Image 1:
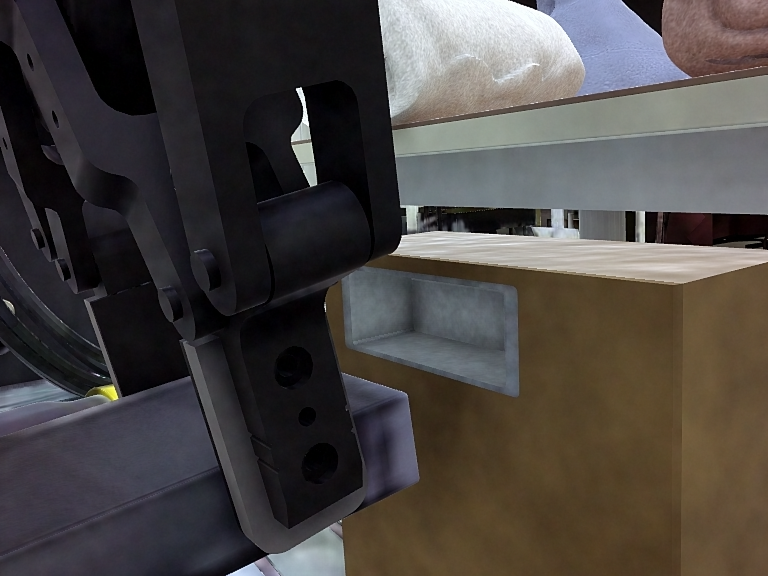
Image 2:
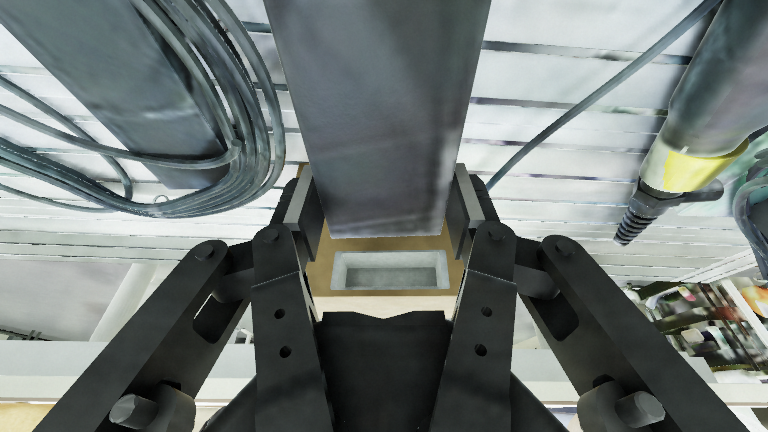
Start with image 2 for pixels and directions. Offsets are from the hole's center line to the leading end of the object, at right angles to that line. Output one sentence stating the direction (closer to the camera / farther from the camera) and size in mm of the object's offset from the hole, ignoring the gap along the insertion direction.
The object is 15 mm farther from the camera.
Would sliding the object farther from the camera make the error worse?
Yes
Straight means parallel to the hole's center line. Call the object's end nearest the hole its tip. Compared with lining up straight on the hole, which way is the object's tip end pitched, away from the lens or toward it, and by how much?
Toward the lens, 6°
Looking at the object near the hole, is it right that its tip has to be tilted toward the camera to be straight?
No
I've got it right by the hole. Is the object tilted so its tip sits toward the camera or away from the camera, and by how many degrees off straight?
Tip toward the camera, 6°
